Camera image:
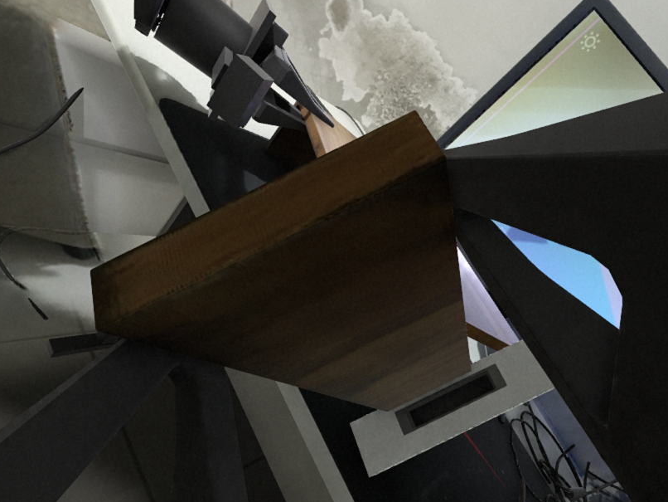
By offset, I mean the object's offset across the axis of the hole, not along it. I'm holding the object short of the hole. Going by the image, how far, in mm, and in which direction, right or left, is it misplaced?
15.9 mm, left
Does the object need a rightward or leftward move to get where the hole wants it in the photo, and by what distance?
Rightward, 15.9 mm
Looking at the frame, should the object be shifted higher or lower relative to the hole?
Lower
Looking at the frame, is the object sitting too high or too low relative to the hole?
Too high
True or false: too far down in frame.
False
